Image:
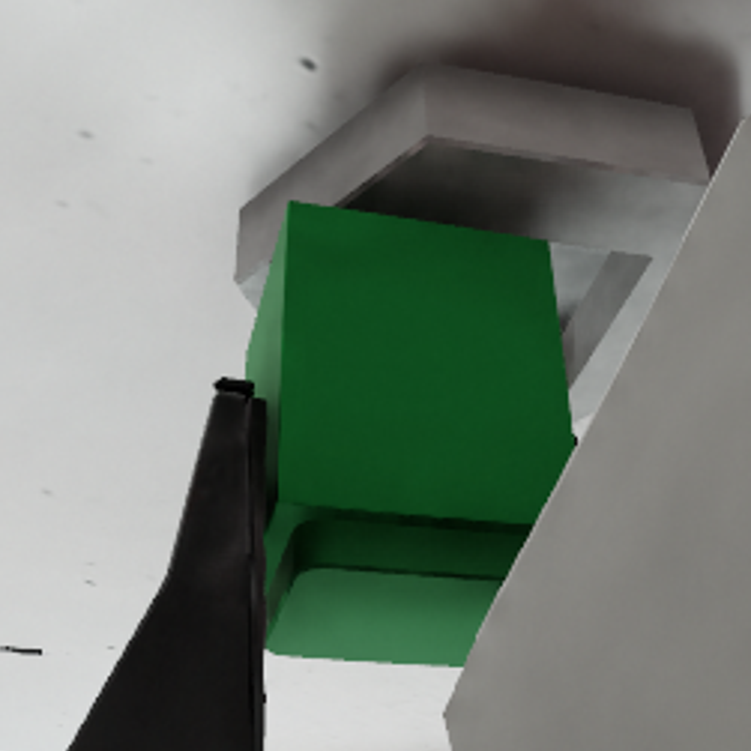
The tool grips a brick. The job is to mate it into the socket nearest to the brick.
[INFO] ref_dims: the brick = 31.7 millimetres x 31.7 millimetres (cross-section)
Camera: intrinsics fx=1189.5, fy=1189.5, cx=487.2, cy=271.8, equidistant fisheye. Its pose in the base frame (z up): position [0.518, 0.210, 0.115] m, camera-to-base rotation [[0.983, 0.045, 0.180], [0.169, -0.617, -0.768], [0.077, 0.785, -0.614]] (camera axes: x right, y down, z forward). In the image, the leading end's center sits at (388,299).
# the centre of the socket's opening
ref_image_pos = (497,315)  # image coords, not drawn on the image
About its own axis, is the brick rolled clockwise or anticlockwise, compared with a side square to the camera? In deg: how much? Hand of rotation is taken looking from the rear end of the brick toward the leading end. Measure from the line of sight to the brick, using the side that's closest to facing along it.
15° clockwise
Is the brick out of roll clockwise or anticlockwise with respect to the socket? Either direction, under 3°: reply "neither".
neither
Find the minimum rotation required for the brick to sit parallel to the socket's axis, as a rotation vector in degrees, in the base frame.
[0, 0, 0]
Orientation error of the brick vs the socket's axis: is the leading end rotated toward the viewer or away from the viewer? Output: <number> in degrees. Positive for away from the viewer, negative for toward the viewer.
0
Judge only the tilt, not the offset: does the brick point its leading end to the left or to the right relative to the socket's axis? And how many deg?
0°
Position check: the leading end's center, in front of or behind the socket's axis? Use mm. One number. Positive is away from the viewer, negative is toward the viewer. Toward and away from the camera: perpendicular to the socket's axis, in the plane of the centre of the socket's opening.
-13.0
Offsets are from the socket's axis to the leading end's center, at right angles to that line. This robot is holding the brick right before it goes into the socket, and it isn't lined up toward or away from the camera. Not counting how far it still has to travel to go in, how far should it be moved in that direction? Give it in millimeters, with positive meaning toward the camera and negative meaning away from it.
-13.0 mm
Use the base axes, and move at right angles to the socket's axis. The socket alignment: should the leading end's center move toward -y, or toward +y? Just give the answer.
-y
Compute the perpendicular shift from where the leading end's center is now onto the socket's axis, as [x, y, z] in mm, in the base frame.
[16.3, -10.2, 0.0]
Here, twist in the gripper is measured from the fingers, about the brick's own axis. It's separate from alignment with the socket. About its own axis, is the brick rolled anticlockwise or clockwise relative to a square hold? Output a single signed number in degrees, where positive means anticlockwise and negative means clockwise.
0
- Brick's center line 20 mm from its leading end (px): (392,437)
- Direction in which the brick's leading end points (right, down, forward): [-0.07, -0.79, 0.61]
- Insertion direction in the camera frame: [-0.08, -0.79, 0.61]
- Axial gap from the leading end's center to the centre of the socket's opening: 5.7 mm
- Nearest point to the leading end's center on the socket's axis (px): (501,350)
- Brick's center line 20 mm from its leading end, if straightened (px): (393,437)
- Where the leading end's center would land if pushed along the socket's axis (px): (387,264)
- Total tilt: 0°
